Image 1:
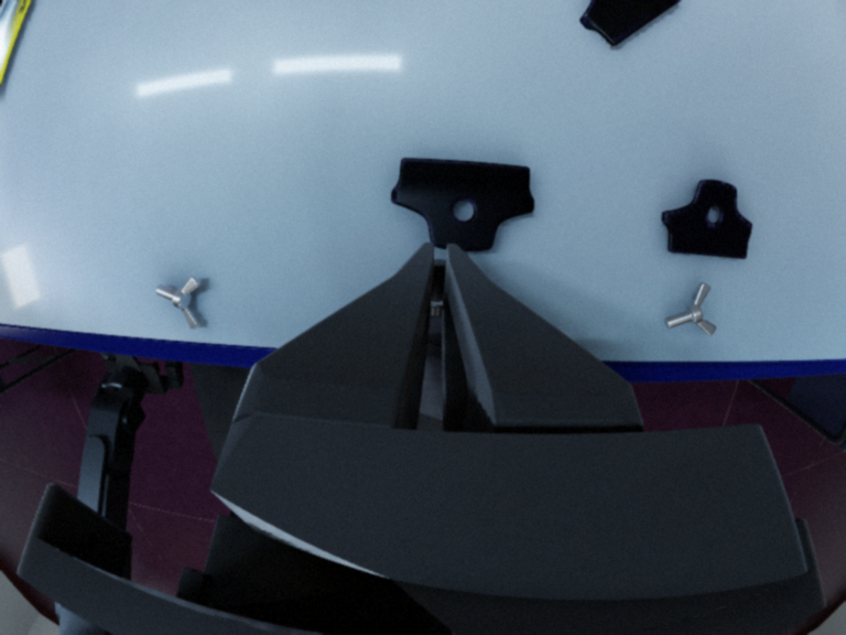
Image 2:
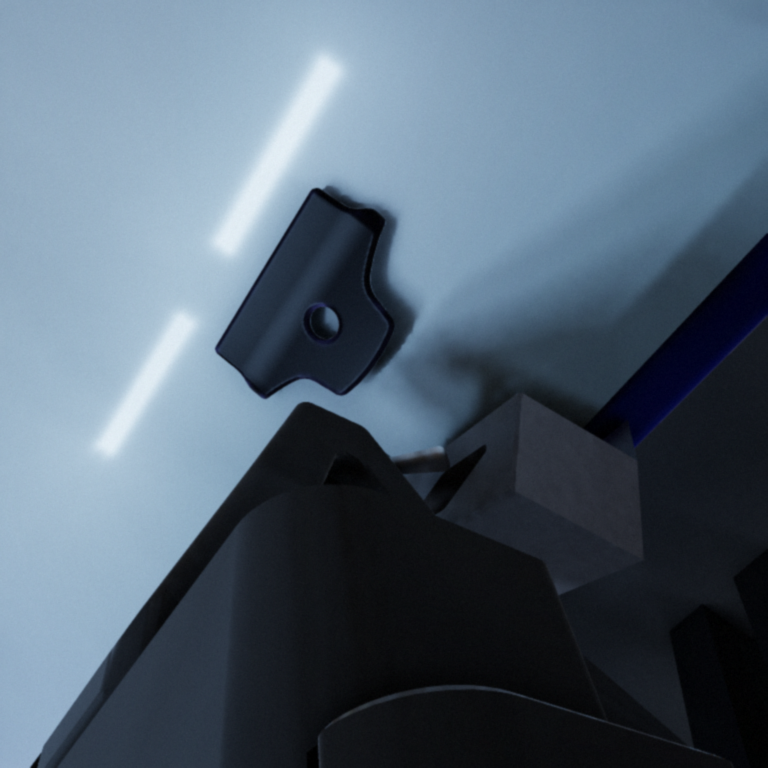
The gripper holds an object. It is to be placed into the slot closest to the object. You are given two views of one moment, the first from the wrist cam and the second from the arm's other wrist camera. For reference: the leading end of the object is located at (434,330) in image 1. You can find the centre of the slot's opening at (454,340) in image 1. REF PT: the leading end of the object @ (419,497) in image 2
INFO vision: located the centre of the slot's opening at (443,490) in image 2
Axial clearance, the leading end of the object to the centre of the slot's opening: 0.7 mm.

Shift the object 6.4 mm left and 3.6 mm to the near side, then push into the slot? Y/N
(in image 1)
No. That move goes the wrong way. Tilt the object's tail end 2.5° to the near side, pivoting on its leading end. Move the object 6.4 mm right and 3.6 mm to the near side. Then slide it straight in.
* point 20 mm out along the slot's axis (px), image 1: (459,286)
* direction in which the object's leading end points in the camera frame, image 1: [-0.04, 0.82, 0.57]
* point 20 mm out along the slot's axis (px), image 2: (350,442)
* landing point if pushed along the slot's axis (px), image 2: (422,498)
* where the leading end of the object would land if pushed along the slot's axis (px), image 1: (434,331)
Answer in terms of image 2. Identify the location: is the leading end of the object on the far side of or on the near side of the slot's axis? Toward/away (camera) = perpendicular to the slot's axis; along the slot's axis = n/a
far side
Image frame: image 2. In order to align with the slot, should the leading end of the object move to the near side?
yes
